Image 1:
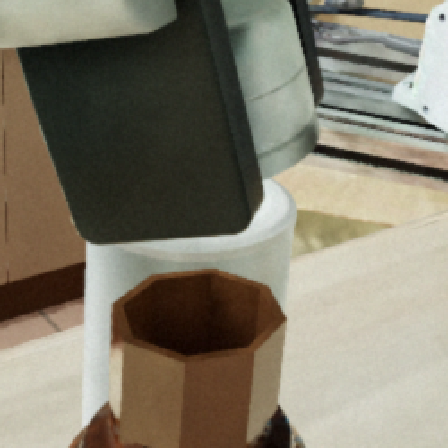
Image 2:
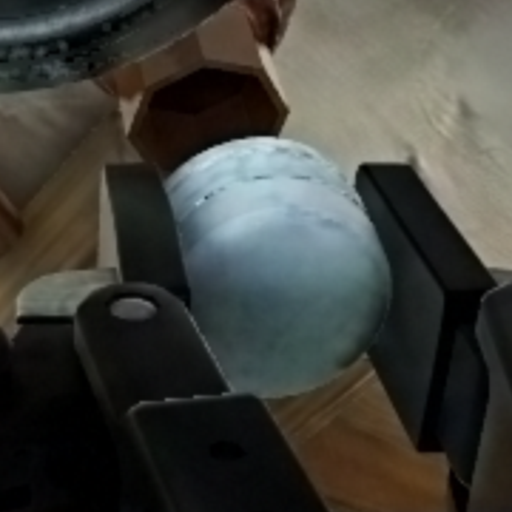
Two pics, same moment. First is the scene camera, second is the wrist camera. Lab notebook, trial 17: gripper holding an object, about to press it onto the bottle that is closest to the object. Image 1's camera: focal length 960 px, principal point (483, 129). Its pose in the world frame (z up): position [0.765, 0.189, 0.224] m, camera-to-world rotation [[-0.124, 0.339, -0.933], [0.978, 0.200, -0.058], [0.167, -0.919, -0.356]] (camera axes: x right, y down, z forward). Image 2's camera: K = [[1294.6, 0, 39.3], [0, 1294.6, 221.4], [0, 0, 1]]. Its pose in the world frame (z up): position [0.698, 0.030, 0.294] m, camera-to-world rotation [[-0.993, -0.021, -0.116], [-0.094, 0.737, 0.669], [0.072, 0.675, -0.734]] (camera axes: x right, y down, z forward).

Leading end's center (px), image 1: (212, 150)
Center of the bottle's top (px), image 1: (200, 311)
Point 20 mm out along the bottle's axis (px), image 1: (209, 187)
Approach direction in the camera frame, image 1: [-0.17, 0.92, 0.36]
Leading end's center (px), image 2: (251, 233)
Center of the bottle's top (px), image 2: (207, 124)
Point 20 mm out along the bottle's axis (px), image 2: (231, 214)
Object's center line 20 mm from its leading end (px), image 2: (281, 313)
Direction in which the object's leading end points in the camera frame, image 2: [-0.04, -0.48, 0.88]
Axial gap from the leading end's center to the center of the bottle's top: 24.6 mm
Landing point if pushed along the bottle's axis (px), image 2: (220, 121)
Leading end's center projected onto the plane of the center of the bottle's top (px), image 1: (200, 304)
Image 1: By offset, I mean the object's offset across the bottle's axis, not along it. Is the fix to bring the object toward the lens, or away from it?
Toward the lens, 1.9 mm.
